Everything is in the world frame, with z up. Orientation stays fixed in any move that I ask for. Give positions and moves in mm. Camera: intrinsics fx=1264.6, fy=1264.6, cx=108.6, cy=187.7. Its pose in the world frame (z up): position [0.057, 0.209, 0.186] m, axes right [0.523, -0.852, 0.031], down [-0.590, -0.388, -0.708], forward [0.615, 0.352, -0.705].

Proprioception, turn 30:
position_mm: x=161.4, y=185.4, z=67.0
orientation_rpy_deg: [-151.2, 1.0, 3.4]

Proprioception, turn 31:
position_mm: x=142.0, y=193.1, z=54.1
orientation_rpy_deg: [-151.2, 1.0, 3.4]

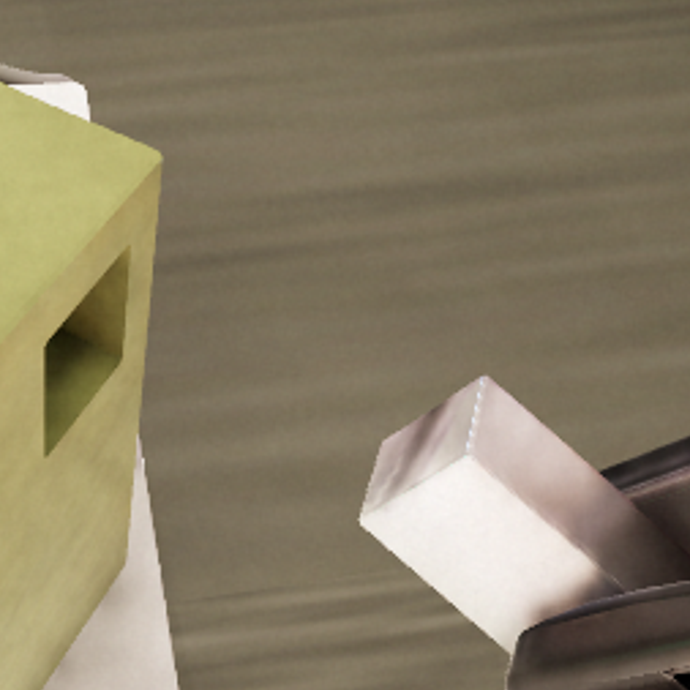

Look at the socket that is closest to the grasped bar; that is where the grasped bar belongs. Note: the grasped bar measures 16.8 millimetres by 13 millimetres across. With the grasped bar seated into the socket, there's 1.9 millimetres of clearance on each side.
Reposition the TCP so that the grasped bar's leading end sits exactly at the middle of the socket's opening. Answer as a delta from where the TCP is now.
x=-9.8, y=35.1, z=1.9
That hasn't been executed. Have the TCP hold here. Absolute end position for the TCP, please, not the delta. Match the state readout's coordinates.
x=142.0, y=193.1, z=54.1
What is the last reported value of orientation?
[-151.2, 1.0, 3.4]
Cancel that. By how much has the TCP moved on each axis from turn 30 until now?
x=-19.4, y=7.7, z=-12.9
